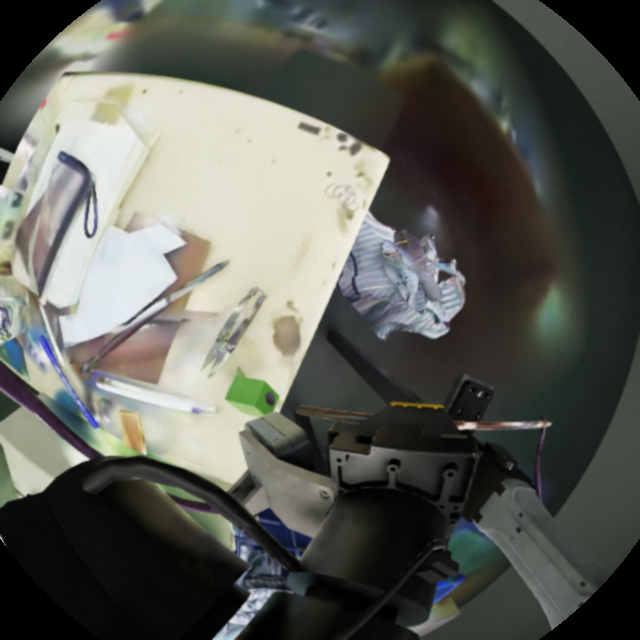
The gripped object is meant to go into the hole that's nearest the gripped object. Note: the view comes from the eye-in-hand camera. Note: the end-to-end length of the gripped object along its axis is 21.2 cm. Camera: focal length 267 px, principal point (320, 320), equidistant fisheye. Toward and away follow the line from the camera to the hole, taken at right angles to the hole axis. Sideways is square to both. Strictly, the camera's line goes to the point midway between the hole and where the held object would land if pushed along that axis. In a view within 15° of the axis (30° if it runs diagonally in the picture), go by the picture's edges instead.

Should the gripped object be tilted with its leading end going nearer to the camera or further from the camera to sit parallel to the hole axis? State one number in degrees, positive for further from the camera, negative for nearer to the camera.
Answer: -1
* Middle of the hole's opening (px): (270, 398)
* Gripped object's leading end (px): (297, 409)
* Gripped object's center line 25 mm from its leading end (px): (323, 413)
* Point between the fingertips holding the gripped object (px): (416, 422)
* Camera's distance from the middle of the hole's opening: 25.3 cm
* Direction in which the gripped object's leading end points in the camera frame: [-0.91, 0.00, 0.42]
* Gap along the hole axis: 28.4 mm
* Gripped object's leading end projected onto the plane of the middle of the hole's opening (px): (270, 404)
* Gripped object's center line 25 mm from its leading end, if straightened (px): (323, 413)
